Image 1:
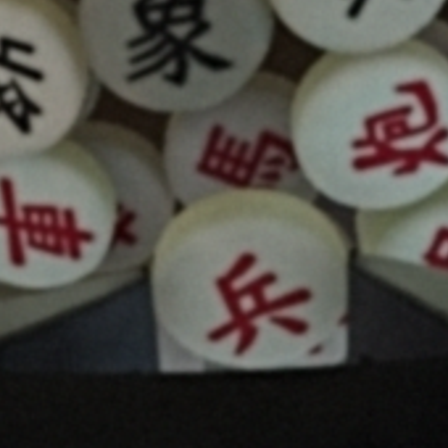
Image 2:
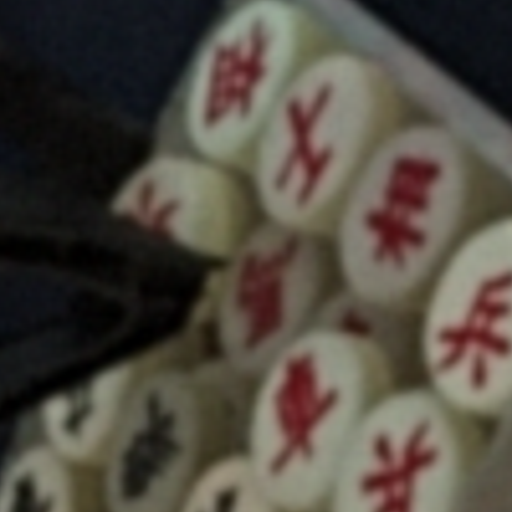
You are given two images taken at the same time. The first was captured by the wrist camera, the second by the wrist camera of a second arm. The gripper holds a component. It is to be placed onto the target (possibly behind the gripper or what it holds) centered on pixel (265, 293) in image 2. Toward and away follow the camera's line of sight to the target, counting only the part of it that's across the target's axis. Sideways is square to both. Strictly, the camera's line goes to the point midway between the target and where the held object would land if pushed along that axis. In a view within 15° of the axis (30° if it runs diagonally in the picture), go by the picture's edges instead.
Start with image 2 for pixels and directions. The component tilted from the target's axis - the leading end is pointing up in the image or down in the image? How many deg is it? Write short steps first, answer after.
Leading end at (181, 255)
10 mm back along its center line: (134, 243)
If it were straight, that would be at (134, 242)
The difference has a component of 0.4 px down in the image
At about 7.06 px/mm, that's 0.4 / 7.06 = 0.1 mm
Its tail end leans asin(0.1 / 10) = 1° that way, so its leading end points up in the image
=> up, 1°
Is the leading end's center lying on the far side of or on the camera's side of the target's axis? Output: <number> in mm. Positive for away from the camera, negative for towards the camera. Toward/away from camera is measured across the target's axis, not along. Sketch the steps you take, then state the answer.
Image 2: leading end at (181, 255), target at (265, 293)
Image 1: leading end at (250, 260), target at (247, 166)
Let g be the gap along the axis, d the offset away from image 2's camera, and s the offset downward in image 2
s ≈ -2.3 mm
In image 2 it looks 15.5 mm out along the axis: 0.79 g + 0.61 d = 15.5
In image 1 it looks 13.3 mm out along the axis: 0.53 g - 0.49 d - 0.69 s = 13.3
Solving: g = 20.7 mm, d = -1.5 mm
=> -1.5
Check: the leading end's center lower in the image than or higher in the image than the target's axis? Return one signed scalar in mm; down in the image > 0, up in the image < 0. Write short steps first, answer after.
Leading end at (181, 255), target at (265, 293)
Gap along the axis ≈ 20.8 mm
Pushed straight on, it lands at (274, 280)
Its miss has a component of 15.0 px up in the image
Scale that way ≈ 6.52 px/mm
Offset = 15.0 / 6.52 = 2.3 mm
=> -2.3
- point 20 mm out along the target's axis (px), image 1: (249, 241)
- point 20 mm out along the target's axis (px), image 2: (175, 270)
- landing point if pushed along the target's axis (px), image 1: (248, 181)
